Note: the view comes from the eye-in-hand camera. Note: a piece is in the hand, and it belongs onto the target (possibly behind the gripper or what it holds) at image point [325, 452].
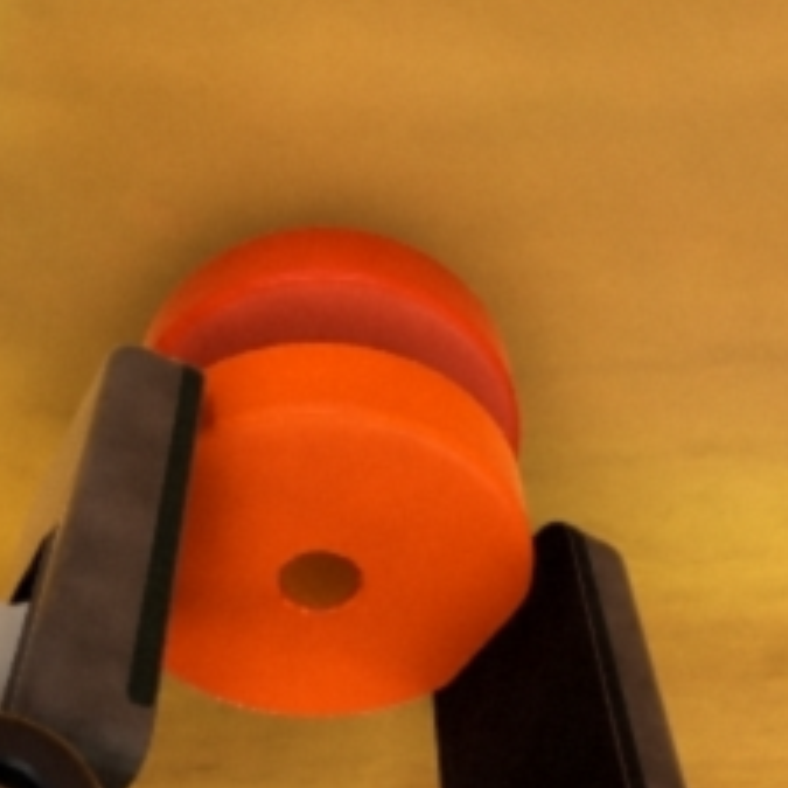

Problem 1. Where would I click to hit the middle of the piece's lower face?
(319, 508)

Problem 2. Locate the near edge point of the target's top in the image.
(327, 270)

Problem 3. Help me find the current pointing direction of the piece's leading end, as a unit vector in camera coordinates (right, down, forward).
[-0.03, -0.65, 0.76]

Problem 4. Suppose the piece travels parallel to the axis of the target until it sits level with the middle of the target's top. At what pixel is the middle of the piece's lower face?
(320, 480)

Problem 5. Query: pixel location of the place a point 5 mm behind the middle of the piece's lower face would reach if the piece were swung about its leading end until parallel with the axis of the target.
(319, 544)

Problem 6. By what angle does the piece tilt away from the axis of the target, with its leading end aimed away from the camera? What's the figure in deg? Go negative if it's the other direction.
-3

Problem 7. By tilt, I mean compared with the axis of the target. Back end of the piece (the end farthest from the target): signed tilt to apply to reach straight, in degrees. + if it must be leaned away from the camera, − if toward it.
-3°

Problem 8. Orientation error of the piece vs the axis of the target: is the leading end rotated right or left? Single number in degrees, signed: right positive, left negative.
0

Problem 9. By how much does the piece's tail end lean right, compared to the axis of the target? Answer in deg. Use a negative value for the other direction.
0

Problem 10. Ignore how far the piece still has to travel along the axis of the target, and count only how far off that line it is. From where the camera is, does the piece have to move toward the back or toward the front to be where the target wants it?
front

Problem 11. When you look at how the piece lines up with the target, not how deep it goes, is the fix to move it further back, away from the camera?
No

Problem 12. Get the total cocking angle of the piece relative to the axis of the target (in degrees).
3°

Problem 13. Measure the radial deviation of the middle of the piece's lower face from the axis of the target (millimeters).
3.2 mm
